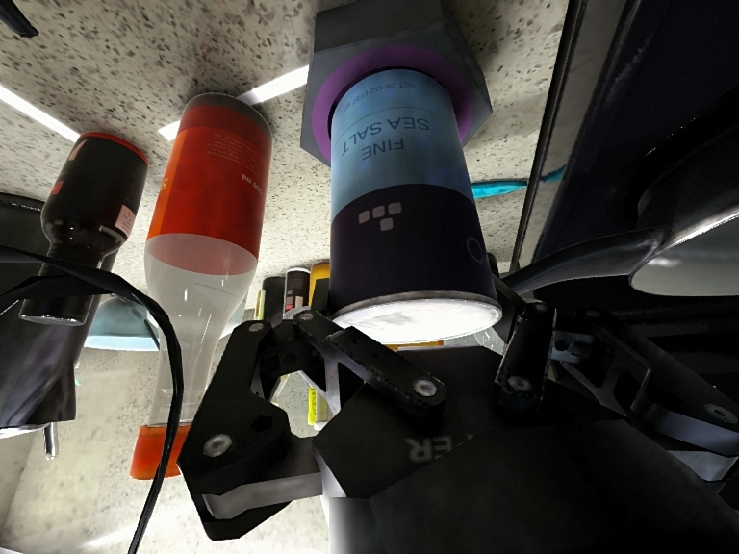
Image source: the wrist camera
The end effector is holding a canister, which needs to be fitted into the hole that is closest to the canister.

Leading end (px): [392, 132]
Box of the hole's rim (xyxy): [327, 66, 455, 174]
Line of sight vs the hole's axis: 42°
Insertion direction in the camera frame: [-0.03, -0.93, 0.36]
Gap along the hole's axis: 4 mm
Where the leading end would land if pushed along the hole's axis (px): [391, 128]
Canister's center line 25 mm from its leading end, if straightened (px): [394, 161]
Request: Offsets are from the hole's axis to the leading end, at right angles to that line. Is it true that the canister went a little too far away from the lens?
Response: No
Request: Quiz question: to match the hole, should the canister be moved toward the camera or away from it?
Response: Away from it
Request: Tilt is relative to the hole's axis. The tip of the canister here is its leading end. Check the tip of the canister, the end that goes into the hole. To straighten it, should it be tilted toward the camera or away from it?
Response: Toward the camera
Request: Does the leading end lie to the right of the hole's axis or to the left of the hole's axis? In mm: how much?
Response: 1 mm right
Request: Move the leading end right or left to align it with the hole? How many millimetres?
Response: 1 mm left
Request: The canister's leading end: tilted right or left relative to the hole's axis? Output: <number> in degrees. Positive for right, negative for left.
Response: -2
